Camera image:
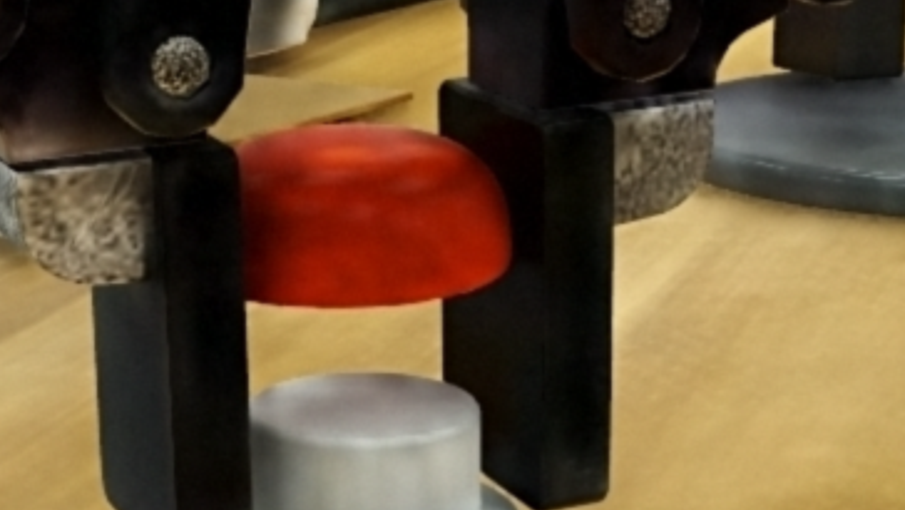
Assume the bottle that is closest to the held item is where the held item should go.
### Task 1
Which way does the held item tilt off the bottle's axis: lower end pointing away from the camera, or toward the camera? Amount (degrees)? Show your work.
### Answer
If it were straight, the held item would be seen about 76° from end-on
It's seen about 75° from end-on
Its back end leans 76 - 75 = 1° toward the camera, so its lower end points away from the camera
Answer: Away, 1°
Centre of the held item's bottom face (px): (348, 266)
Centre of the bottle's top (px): (361, 403)
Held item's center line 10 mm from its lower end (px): (345, 158)
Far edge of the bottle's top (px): (360, 369)
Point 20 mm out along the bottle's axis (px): (358, 189)
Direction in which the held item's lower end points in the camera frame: [0.02, 0.94, 0.33]
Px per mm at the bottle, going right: 10.9
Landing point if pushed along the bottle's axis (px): (350, 396)
